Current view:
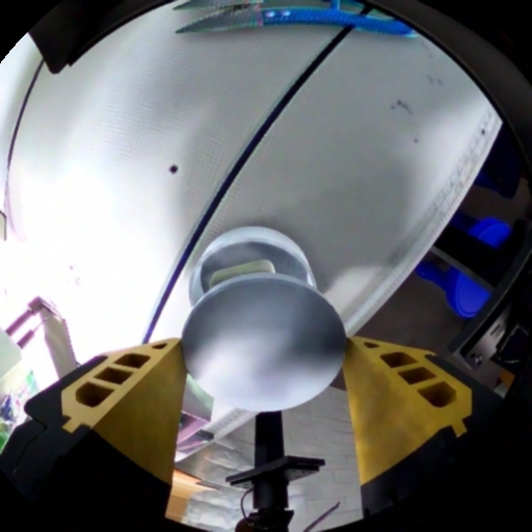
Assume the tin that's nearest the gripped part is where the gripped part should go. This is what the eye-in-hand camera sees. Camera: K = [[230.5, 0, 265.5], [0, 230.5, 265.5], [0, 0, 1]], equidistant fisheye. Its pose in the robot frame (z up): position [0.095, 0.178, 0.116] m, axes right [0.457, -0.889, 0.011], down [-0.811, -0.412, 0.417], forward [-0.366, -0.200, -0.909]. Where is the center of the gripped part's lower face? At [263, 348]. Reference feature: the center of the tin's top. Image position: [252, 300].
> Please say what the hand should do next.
Tilt the gripped part's rear end 9.8 degrees farther from the camera, pivoting on its leading end. Shift the gripped part 6.0 mm left and 8.6 mm closer to the camera. Then push it straight on.

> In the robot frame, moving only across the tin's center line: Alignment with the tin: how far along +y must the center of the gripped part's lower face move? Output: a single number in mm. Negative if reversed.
9.0

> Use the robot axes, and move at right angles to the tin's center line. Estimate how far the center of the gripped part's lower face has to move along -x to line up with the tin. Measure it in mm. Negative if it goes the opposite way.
-5.3

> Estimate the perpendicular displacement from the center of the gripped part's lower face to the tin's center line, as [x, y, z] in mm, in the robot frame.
[5.3, 9.0, 0.0]

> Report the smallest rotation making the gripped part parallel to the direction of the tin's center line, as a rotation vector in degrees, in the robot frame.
[4, -9, 0]

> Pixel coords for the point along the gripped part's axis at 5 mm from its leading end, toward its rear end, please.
[263, 355]

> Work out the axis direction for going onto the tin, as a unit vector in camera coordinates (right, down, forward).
[-0.01, -0.42, 0.91]

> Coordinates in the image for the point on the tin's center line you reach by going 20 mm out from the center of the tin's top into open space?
[250, 326]

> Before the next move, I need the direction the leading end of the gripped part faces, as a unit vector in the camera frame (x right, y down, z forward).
[-0.01, -0.26, 0.97]

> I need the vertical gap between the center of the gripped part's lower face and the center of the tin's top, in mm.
24.9 mm

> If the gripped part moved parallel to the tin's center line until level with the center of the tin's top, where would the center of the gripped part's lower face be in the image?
[263, 314]

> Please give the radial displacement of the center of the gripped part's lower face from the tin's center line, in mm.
10.5 mm
